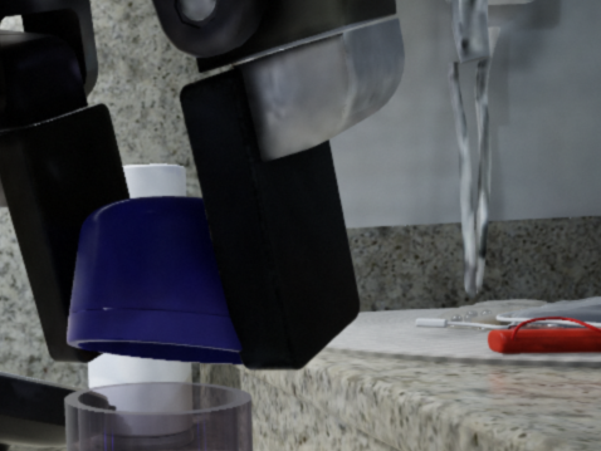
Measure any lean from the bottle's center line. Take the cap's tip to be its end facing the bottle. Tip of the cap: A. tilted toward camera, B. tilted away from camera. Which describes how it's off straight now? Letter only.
A
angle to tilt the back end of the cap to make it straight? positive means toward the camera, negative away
+12°
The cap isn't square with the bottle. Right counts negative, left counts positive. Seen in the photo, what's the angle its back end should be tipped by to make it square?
6°
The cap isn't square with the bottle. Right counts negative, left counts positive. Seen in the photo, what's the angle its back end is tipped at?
-6°
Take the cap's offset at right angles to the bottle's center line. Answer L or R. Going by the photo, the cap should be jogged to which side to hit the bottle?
L
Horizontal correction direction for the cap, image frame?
left
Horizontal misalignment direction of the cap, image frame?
right
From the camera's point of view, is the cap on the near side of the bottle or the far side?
The far side.
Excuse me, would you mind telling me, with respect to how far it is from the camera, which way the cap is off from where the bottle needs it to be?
Too far from the camera
